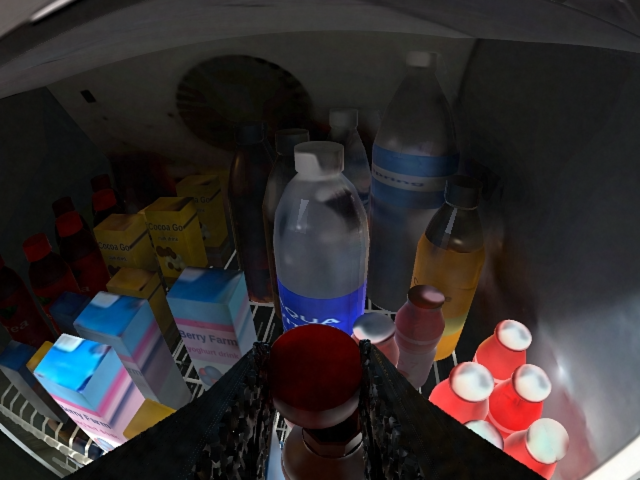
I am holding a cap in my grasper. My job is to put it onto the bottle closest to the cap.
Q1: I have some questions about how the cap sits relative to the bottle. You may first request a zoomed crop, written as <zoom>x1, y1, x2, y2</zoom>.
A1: <zoom>210, 300, 390, 480</zoom>
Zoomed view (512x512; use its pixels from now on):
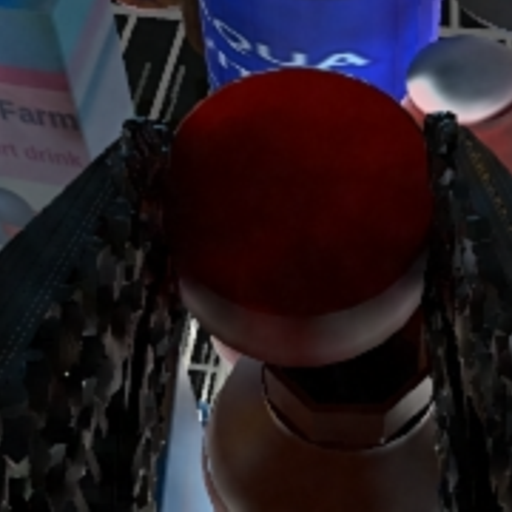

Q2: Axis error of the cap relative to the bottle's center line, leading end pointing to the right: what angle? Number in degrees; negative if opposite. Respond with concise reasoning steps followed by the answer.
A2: Leading end at (301, 239)
10 mm back along its center line: (299, 204)
If it were straight, that would be at (299, 188)
The difference has a component of 0.7 px to the right
At about 9.44 px/mm, that's 0.7 / 9.44 = 0.1 mm
Its back end leans asin(0.1 / 10) = 1° that way, so its leading end points to the left
=> -1

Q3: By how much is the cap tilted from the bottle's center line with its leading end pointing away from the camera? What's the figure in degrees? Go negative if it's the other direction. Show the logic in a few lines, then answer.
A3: If it were straight, the cap would be seen about 34° from end-on
It's seen about 22° from end-on
Its back end leans 34 - 22 = 12° nearer to the camera, so its leading end points further from the camera
=> 12

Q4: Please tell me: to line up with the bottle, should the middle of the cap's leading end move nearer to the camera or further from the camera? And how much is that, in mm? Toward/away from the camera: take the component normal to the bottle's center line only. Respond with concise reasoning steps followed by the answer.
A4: Leading end at (301, 239), bottle at (350, 338)
Gap along the axis ≈ 27.8 mm
Pushed straight on, it lands at (306, 348)
Its miss has a component of 9.4 px nearer to the camera
Scale that way ≈ 6.15 px/mm
Offset = 9.4 / 6.15 = 1.5 mm
=> Further, 1.5 mm
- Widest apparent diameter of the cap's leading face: 269 px
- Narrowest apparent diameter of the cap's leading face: 240 px
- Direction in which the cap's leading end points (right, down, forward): [0.01, 0.74, 0.68]
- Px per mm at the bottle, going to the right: 7.3
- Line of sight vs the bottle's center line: 28°
